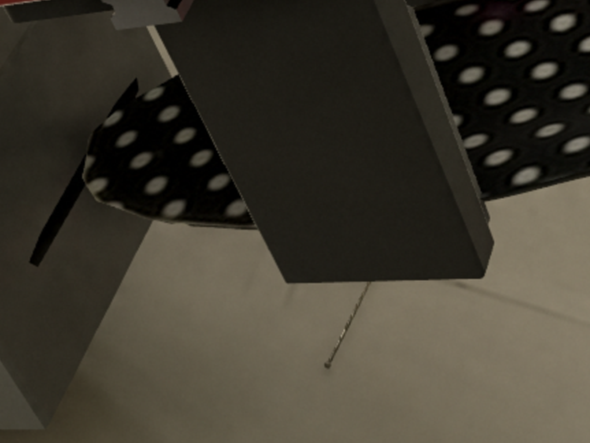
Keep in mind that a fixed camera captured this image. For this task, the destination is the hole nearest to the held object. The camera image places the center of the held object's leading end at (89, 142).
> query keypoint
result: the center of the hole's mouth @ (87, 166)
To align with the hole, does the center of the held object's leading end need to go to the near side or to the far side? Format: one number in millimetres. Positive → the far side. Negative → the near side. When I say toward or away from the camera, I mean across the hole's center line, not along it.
-0.5

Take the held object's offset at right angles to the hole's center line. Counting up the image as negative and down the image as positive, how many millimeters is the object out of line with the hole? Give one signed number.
-3.9 mm

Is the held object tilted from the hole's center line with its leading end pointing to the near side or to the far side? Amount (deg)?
near side, 1°

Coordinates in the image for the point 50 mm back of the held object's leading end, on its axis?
(371, 109)

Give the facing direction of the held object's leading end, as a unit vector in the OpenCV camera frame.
[-0.83, 0.09, 0.55]

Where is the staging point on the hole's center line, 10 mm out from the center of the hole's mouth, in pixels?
(138, 161)

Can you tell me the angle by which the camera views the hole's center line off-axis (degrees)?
56°

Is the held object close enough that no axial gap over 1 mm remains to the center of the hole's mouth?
yes

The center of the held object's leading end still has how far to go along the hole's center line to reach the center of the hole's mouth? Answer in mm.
0.7 mm

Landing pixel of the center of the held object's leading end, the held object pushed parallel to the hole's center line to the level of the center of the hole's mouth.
(86, 143)
